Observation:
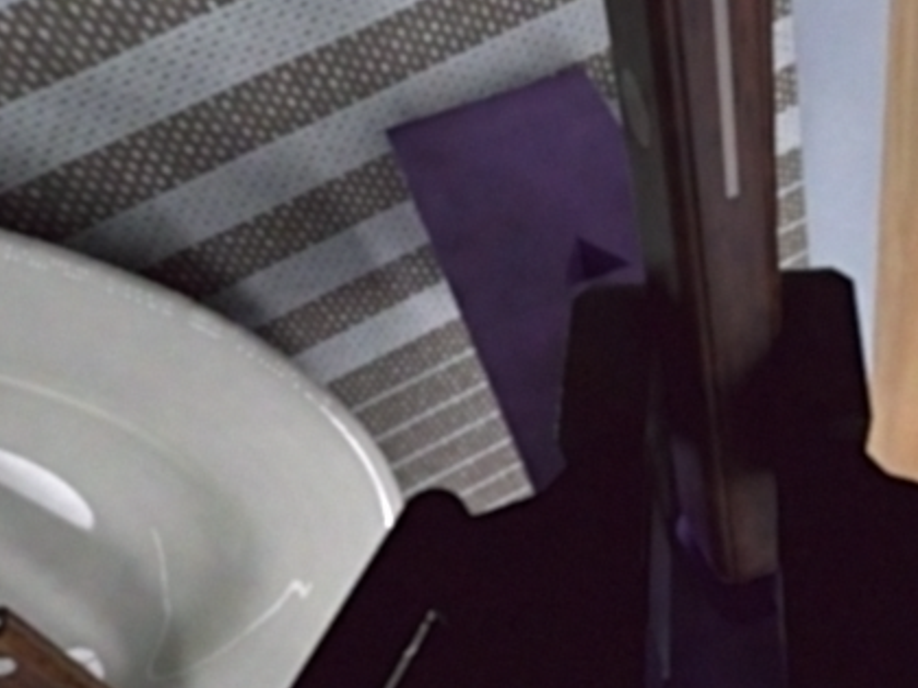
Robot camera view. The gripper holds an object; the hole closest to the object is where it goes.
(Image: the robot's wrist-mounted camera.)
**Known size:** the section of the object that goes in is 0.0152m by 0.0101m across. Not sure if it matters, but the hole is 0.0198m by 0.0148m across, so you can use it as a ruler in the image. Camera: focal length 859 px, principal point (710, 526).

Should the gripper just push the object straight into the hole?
No. Tilt the object's tail end 8° to the near side, pivoting on its leading end. Then guide it straight in.
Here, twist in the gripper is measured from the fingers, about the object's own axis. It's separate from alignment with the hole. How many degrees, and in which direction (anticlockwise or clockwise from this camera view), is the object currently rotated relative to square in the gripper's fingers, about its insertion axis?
24°, anticlockwise
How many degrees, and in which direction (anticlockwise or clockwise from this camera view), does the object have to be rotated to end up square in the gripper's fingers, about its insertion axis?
24°, clockwise
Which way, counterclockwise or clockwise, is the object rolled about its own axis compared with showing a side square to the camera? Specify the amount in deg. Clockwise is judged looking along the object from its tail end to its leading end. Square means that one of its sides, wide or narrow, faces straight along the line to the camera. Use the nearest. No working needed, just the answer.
counterclockwise, 21°
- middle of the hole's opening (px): (746, 550)
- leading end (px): (733, 544)
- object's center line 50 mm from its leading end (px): (704, 201)
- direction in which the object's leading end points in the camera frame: [0.07, 0.61, 0.79]
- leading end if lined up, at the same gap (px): (745, 541)
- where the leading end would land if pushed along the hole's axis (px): (734, 553)
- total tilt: 9°
